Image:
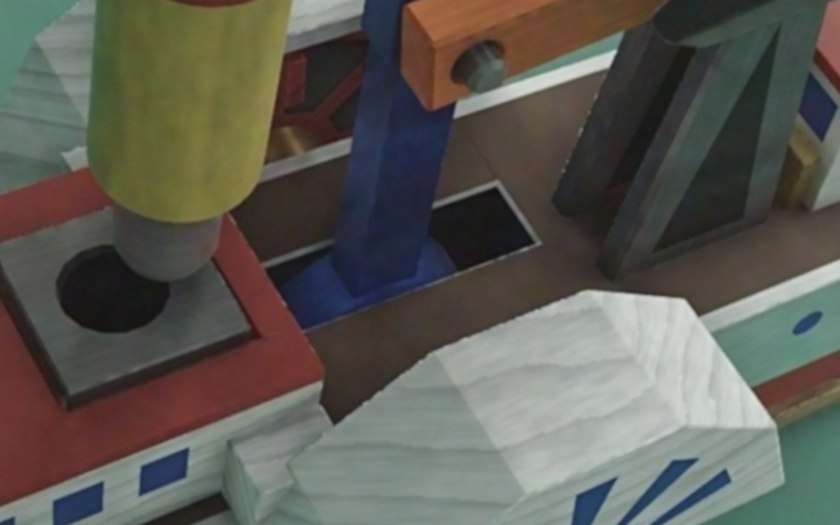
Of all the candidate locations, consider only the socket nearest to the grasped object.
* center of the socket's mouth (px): (113, 288)
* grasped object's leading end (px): (163, 245)
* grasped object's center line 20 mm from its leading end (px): (174, 156)
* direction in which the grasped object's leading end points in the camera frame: [-0.24, 0.57, 0.79]
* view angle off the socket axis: 36 deg
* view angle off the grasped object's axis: 34 deg
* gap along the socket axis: 3 mm
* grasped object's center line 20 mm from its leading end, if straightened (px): (170, 151)
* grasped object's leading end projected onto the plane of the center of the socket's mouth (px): (162, 257)
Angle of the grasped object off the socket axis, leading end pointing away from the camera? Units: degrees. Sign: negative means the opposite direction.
2
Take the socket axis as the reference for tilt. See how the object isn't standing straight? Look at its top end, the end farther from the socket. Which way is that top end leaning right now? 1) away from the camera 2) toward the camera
2
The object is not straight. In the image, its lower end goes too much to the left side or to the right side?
left
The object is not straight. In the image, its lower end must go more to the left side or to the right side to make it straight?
right
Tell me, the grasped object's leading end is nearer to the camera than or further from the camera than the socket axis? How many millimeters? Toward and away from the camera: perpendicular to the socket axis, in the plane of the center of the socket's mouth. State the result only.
further, 5 mm
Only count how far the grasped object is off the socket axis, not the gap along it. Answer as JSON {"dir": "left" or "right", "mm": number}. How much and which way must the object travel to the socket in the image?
{"dir": "left", "mm": 6}
